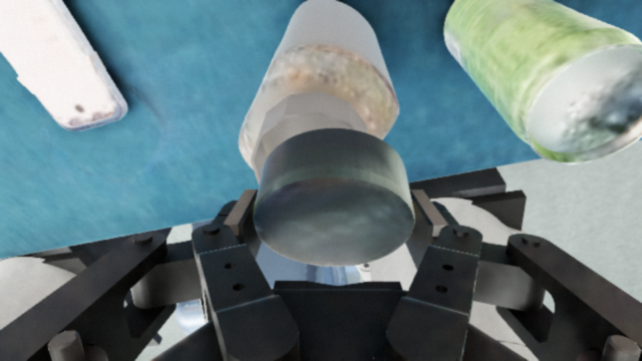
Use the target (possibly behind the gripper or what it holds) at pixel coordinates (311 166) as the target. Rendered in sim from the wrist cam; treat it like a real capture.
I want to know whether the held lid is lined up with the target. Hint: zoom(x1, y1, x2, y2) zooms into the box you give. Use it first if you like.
zoom(150, 0, 470, 320)
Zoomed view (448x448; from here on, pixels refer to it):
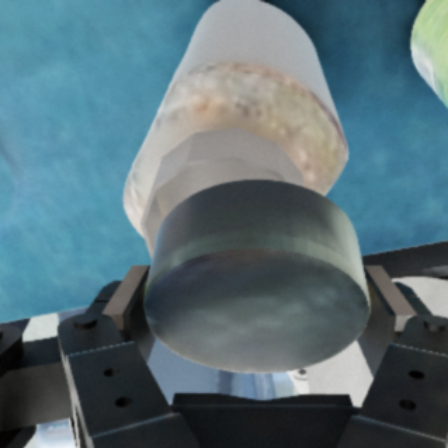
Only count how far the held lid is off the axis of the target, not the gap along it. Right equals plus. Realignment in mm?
-10 mm
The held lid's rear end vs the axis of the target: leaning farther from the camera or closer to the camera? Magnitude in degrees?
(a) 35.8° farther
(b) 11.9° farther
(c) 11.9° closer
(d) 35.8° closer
b
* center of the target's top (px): [225, 233]
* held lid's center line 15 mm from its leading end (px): [256, 295]
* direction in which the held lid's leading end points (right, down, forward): [0.02, -0.76, 0.65]
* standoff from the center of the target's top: 12 mm
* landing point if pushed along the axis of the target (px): [256, 232]
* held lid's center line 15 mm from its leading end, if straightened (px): [255, 287]
